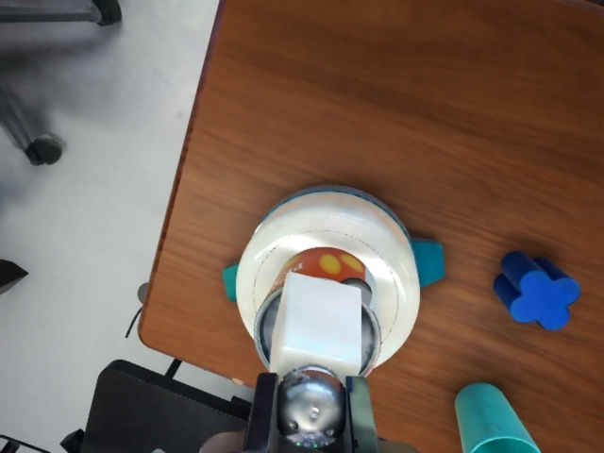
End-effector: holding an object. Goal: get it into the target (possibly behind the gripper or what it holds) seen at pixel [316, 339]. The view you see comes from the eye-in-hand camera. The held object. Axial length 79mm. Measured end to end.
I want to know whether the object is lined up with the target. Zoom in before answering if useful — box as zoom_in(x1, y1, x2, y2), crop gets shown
zoom_in(150, 113, 490, 453)
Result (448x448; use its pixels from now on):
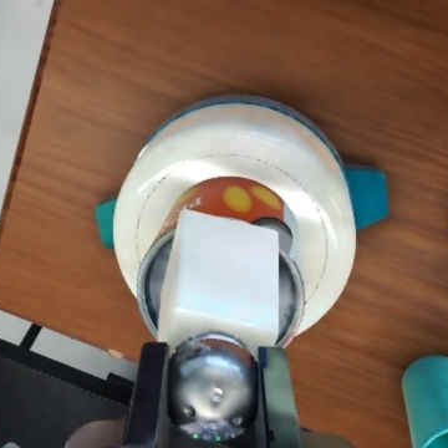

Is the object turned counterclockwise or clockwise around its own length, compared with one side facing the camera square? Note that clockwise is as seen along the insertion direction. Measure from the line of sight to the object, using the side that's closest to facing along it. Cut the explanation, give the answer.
Clockwise

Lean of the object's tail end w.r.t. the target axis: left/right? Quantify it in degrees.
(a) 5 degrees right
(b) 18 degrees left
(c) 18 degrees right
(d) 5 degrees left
a

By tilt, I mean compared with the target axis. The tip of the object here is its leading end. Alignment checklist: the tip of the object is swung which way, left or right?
left

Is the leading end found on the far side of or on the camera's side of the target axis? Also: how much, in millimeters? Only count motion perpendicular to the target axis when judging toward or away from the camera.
Camera's side, 18 mm

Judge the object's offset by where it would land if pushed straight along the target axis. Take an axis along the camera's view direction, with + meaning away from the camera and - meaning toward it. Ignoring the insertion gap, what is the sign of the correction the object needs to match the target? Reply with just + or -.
+

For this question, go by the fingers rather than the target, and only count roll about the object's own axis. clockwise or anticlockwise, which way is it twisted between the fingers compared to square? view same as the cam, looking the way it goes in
clockwise

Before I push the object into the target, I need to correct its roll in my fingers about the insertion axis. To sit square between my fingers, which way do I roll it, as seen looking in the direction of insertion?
Counterclockwise

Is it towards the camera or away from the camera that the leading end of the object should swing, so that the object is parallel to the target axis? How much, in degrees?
0 degrees

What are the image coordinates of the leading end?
[218, 261]

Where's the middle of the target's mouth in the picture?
[218, 297]

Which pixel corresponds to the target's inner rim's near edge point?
[234, 228]

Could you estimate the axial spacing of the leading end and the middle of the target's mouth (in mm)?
7 mm

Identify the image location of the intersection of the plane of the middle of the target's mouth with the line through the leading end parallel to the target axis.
[220, 253]

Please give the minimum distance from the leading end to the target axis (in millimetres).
18 mm
